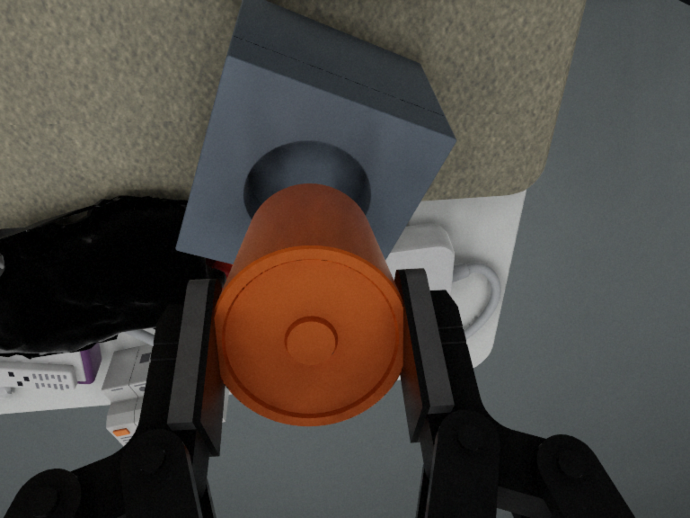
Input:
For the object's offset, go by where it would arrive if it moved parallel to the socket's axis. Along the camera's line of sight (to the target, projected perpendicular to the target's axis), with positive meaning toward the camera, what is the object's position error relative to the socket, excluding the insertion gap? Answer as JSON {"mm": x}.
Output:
{"mm": -4.8}

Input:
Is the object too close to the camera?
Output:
No.

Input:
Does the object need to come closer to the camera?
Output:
Yes.

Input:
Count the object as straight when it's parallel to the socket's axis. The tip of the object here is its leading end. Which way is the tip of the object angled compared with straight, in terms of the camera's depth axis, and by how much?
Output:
Away from the camera, 22.5°

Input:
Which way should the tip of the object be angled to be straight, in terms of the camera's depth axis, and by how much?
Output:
Toward the camera, 22.5°

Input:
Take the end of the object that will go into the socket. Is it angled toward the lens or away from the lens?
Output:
Away from the lens
